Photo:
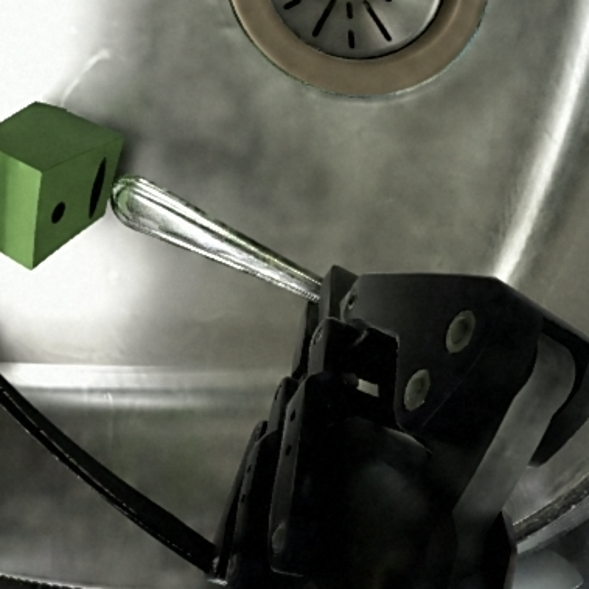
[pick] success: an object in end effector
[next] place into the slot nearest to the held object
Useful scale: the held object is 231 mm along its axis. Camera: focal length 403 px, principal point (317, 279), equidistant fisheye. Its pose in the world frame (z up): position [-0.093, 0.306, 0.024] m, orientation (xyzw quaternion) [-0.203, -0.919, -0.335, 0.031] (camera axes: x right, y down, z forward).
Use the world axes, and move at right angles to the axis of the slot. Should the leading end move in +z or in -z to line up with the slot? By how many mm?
+z, 0.8 mm
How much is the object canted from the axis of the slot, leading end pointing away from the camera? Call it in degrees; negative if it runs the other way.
0
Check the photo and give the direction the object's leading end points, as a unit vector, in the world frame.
[0.63, -0.71, -0.31]
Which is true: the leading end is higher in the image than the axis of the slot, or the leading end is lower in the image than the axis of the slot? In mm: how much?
Higher, 2.0 mm
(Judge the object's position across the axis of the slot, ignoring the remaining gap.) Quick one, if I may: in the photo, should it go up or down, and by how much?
Down, 2.0 mm
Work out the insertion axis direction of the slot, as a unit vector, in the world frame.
[0.63, -0.71, -0.31]
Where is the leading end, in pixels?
(111, 190)
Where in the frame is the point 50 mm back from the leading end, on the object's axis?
(223, 245)
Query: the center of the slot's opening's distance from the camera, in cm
16.6 cm
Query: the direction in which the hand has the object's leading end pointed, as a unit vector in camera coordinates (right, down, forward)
[-0.89, -0.43, -0.15]
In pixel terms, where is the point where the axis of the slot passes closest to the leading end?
(109, 194)
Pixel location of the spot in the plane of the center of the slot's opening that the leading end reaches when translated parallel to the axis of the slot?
(99, 184)
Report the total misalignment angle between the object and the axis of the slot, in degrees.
0°
